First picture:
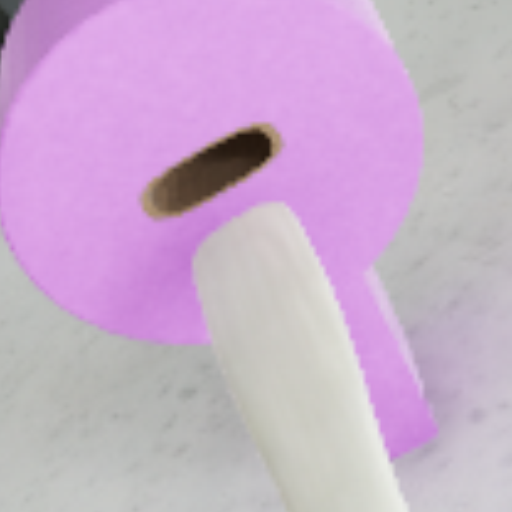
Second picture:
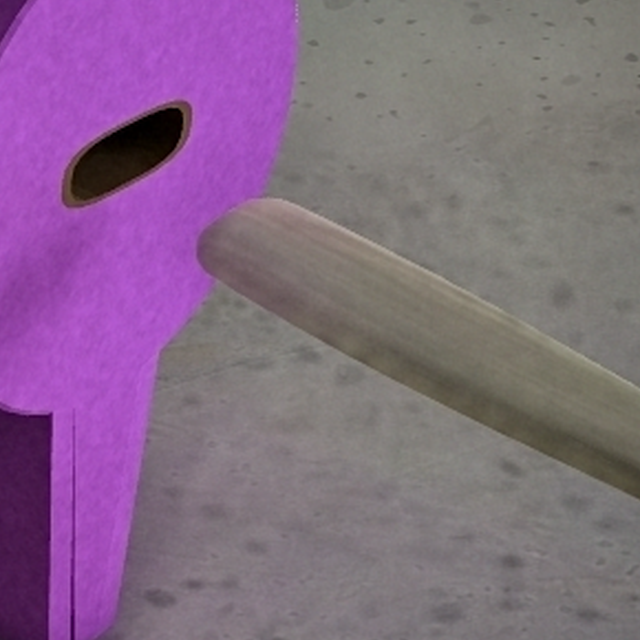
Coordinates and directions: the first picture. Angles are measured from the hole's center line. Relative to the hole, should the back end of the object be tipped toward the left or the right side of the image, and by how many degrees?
Toward the left side, 3.4 degrees

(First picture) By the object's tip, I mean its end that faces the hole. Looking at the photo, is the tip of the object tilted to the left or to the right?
To the left.

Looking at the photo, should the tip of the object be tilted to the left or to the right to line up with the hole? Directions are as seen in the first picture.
To the right.

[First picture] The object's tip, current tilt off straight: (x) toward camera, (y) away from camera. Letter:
x

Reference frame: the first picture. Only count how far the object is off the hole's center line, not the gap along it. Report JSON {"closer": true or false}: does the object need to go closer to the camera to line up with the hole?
{"closer": true}

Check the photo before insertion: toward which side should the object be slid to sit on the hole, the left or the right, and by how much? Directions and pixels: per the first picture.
The left, 2.3 mm

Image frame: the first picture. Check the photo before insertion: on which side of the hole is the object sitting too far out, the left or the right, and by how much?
The right, 2.3 mm
